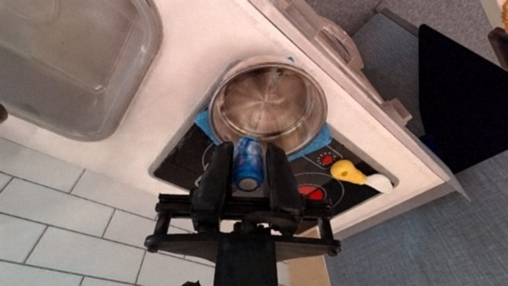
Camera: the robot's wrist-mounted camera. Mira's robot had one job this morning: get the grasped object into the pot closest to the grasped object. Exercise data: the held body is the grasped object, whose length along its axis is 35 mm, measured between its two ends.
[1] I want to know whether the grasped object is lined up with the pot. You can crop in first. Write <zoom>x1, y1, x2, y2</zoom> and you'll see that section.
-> <zoom>90, 10, 360, 280</zoom>
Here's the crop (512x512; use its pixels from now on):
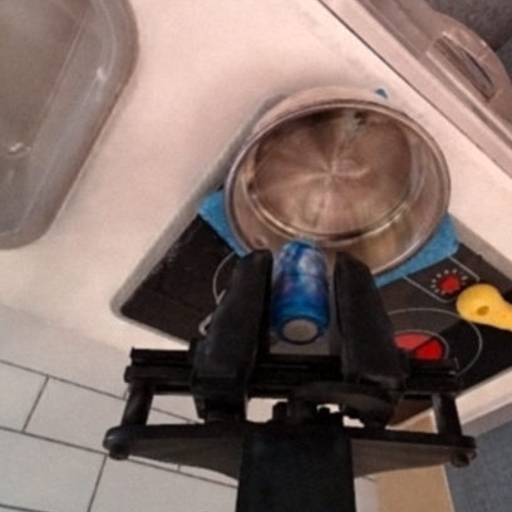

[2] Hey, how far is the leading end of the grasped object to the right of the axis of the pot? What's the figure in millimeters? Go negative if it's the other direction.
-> -16

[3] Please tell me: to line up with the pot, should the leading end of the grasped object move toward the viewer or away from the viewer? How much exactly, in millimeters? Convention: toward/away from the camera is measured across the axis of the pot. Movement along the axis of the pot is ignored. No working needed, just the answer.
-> 5 mm toward

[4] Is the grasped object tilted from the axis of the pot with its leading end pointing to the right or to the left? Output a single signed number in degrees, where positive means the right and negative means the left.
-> 0

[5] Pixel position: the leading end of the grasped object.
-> (300, 260)

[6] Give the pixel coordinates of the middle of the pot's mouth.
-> (336, 208)

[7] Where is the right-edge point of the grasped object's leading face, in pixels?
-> (327, 259)

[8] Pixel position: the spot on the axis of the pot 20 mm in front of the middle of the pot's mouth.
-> (339, 238)

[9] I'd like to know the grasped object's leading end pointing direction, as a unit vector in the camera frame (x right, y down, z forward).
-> [-0.01, -0.69, 0.72]

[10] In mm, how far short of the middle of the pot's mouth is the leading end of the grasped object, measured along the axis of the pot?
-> 26 mm

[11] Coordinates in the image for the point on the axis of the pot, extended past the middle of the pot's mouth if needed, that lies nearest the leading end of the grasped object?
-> (340, 248)

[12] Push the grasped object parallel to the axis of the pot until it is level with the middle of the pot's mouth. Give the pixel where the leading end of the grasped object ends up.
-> (300, 219)
